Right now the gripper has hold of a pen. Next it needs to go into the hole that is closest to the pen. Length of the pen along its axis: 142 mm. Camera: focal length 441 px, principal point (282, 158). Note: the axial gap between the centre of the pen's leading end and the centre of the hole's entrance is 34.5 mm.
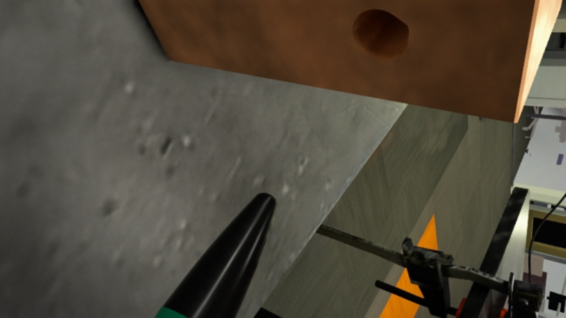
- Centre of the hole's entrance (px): (380, 35)
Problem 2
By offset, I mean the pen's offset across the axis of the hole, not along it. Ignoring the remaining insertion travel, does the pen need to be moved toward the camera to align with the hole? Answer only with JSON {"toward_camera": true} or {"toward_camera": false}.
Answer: {"toward_camera": true}
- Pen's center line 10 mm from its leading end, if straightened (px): (233, 248)
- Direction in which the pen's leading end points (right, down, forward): [0.45, -0.73, 0.52]
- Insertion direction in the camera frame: [0.51, -0.71, 0.49]
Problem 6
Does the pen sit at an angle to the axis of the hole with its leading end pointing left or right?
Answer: Left
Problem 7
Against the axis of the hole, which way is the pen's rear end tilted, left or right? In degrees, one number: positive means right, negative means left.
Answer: 4
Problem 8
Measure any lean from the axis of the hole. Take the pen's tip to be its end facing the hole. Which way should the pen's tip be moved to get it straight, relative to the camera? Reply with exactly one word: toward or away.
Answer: toward
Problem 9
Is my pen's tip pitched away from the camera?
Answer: Yes.
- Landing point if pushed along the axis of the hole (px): (359, 68)
